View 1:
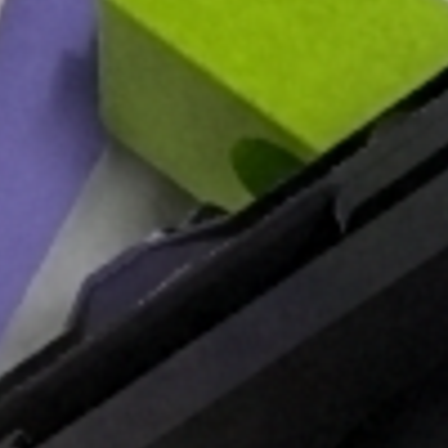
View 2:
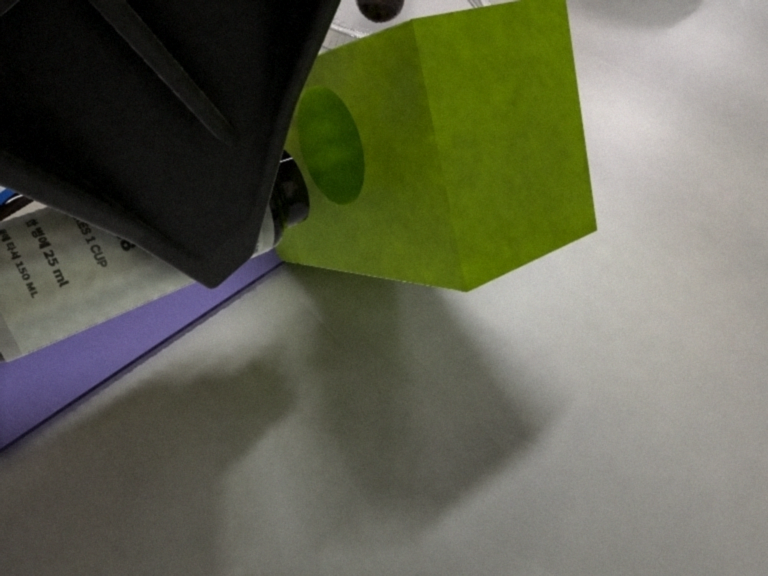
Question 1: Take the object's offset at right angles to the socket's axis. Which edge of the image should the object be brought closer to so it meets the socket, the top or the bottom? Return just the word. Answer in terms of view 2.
top

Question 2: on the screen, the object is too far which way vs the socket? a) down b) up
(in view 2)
a

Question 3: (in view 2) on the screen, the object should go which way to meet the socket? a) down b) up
b

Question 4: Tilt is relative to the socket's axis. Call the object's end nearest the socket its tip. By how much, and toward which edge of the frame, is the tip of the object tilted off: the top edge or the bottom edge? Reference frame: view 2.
4° toward the top edge

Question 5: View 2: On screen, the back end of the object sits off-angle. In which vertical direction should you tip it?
Up

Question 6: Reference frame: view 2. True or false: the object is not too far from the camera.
False
